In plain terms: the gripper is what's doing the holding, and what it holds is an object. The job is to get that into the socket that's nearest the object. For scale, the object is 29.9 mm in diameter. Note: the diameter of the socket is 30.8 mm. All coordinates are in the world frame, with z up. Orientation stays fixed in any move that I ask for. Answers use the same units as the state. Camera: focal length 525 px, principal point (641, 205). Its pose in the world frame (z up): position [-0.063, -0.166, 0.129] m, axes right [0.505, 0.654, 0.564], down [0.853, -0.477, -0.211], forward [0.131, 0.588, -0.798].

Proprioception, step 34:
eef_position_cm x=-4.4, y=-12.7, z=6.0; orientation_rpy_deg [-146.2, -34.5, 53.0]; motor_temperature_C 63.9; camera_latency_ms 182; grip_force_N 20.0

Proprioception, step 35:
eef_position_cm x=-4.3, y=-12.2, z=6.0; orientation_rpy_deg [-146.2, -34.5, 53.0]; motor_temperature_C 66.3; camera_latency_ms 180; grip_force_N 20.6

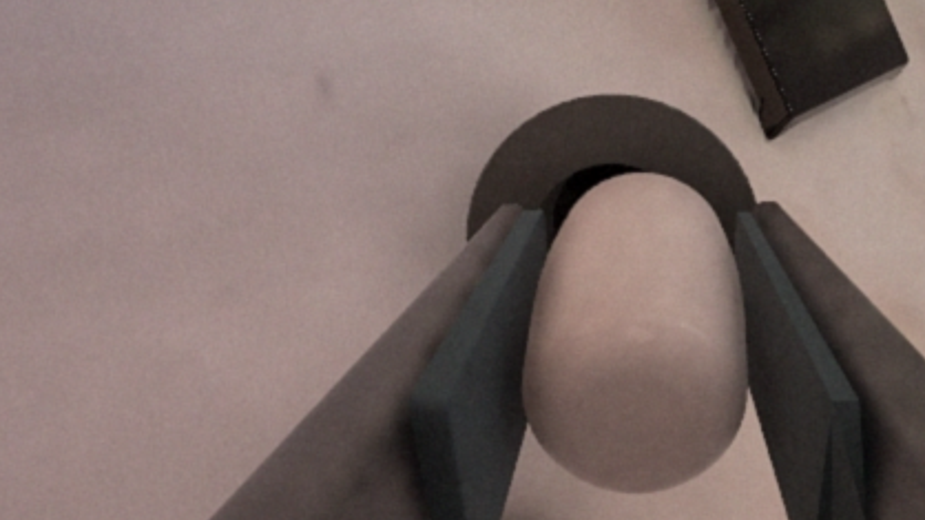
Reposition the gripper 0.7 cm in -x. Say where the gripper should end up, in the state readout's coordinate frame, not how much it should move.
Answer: x=-5.0, y=-12.2, z=6.0

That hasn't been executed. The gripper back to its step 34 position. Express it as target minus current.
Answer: x=-0.1, y=-0.5, z=0.0

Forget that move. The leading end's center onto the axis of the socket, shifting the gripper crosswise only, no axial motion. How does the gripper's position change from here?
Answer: x=-0.3, y=-0.4, z=-0.3
